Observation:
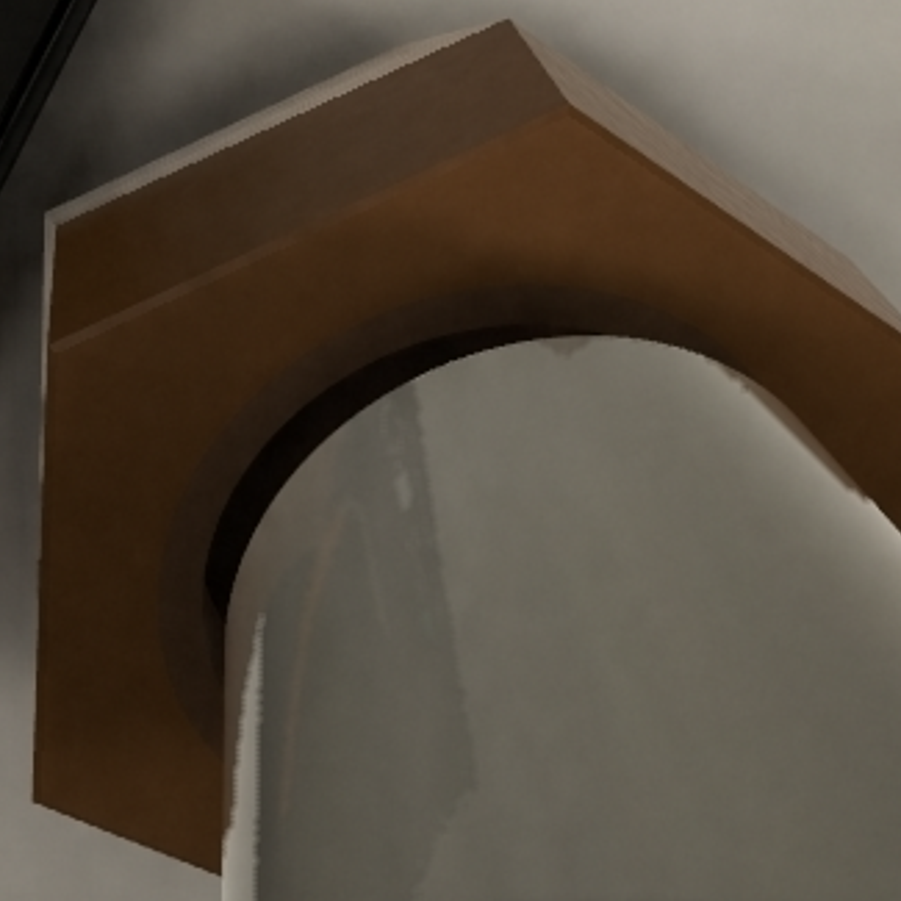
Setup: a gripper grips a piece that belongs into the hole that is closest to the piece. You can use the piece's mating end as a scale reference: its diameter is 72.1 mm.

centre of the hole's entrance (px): (496, 583)
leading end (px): (549, 618)
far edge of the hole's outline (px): (571, 787)
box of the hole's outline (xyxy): [203, 325, 770, 811]
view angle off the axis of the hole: 37.1°
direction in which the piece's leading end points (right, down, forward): [-0.23, -0.41, 0.88]
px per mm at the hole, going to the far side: 6.4
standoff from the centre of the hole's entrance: 26.9 mm
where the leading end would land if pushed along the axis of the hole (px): (500, 487)
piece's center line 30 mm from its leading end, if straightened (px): (622, 809)
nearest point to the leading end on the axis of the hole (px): (544, 722)

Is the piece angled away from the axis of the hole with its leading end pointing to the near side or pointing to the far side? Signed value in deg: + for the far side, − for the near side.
-0.3

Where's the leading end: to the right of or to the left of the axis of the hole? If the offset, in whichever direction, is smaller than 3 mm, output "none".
right

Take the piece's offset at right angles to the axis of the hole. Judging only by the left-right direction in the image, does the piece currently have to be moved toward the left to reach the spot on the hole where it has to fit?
Yes

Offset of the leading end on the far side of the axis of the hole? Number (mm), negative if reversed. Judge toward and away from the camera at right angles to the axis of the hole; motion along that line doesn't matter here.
-13.5

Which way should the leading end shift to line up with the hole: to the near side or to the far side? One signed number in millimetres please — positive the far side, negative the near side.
13.5
